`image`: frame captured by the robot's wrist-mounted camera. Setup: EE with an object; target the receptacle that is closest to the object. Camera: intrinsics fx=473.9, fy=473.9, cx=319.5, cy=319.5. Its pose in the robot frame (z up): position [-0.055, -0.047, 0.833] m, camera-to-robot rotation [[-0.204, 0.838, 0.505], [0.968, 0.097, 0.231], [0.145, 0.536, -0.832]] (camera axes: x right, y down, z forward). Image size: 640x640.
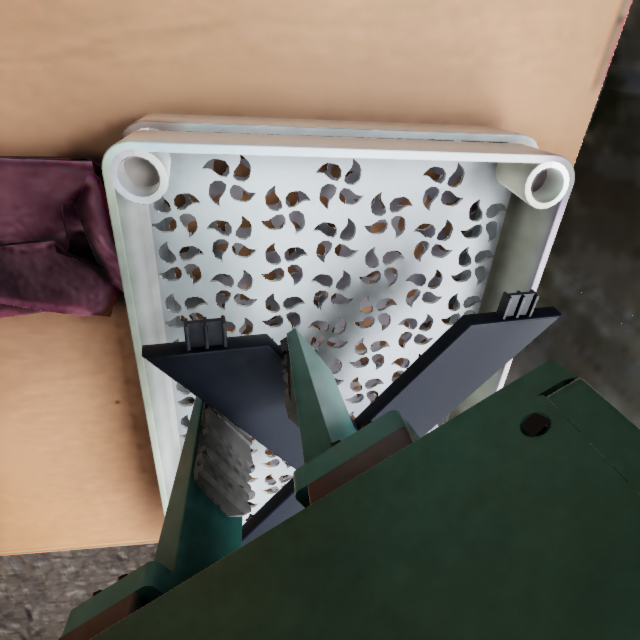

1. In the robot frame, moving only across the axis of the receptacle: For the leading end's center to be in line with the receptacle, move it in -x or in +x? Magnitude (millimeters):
13.4 mm +x

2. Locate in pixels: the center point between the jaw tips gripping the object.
(264, 385)

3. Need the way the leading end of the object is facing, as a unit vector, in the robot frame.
[-0.05, -0.12, -0.99]

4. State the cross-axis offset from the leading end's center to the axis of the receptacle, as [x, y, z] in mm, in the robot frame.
[13.4, -1.1, 0.0]

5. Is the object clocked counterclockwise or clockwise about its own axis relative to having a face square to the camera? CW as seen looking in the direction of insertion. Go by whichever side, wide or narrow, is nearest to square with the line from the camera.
clockwise

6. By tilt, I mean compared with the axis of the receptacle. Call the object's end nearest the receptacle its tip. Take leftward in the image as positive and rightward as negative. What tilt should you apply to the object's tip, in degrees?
-5.1°

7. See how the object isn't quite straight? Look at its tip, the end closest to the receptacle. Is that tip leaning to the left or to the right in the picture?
Left

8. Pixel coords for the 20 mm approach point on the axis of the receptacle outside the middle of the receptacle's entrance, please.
(336, 471)

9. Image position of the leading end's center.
(346, 457)

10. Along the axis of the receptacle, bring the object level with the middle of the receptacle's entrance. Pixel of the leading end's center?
(337, 420)

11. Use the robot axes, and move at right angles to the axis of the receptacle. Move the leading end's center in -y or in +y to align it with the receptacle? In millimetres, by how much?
1.1 mm -y

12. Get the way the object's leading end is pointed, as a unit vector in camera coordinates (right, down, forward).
[-0.25, -0.59, 0.77]

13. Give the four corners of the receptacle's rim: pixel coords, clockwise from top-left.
(108, 149), (574, 164), (432, 575), (184, 603)

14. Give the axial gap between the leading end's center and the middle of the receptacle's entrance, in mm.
23.5

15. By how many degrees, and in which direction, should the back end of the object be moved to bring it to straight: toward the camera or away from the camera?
5.3°, toward the camera

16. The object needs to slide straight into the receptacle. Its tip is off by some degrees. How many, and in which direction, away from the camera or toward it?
5.3 degrees, toward the camera.

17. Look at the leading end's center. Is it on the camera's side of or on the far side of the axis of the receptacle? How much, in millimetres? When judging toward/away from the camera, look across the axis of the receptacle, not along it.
12.0 mm to the camera's side

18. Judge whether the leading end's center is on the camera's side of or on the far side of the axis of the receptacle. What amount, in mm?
12.0 mm to the camera's side

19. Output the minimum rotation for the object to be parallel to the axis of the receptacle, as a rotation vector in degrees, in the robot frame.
[7, -3, 0]

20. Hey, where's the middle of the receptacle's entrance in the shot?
(329, 439)
